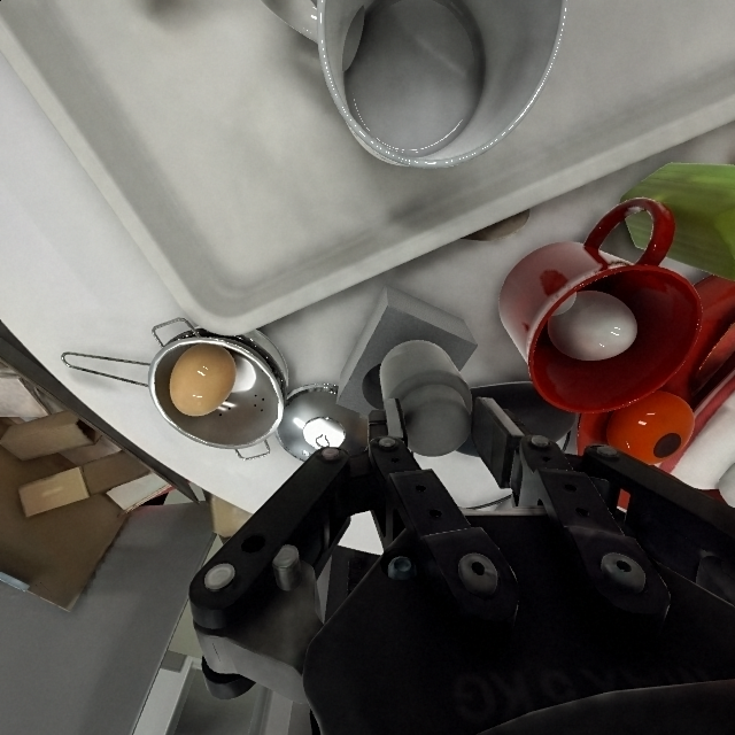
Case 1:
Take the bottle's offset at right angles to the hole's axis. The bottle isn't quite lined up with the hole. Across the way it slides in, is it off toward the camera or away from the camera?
toward

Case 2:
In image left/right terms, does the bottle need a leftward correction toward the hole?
Yes

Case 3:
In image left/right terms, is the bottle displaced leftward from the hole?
No

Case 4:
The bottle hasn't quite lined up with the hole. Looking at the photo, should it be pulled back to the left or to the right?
It should be pulled back to the left.

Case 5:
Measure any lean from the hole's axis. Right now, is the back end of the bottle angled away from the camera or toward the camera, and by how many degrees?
Toward the camera, 10 degrees

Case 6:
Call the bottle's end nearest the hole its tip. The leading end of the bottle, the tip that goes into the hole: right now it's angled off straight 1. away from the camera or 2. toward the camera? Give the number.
1

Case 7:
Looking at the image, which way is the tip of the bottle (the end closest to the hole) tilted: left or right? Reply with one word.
left

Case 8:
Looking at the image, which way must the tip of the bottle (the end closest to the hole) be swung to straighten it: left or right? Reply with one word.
right
